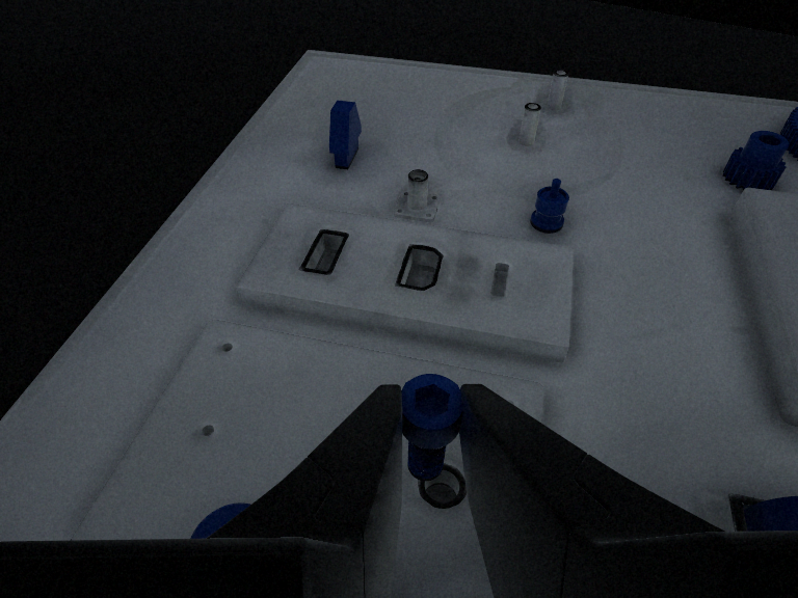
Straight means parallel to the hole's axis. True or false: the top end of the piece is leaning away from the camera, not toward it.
False
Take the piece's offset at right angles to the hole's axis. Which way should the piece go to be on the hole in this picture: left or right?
right
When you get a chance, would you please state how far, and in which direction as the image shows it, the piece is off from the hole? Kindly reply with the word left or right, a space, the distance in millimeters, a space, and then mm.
left 4.5 mm
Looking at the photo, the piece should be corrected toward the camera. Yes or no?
No
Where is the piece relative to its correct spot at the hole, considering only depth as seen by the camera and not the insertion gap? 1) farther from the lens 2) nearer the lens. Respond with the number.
2
